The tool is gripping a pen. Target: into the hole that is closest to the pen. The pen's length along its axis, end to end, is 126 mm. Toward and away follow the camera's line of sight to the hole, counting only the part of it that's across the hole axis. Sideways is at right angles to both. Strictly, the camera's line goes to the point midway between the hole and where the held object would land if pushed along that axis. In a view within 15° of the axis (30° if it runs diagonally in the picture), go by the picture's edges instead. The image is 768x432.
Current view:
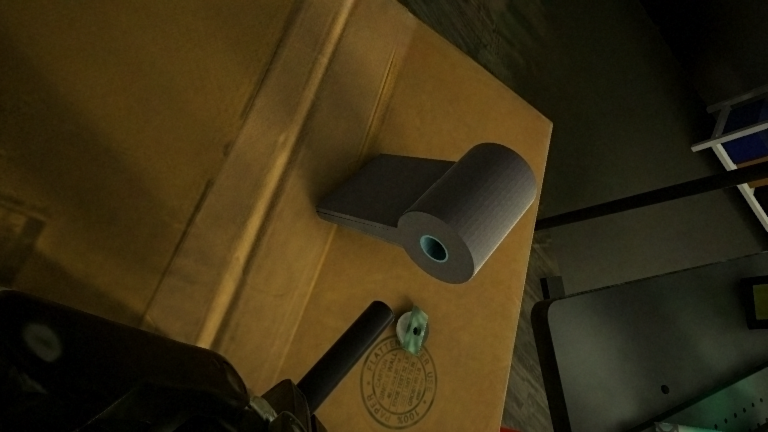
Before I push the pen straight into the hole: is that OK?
No. Move the pen 1.6 mm left and 3.5 mm away from the camera. Then guide it straight in.
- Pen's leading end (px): [385, 308]
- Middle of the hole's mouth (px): [433, 248]
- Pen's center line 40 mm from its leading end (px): [312, 391]
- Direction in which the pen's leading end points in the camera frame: [0.61, -0.58, 0.55]
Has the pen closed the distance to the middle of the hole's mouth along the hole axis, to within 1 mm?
No
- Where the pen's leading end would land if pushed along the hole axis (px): [439, 248]
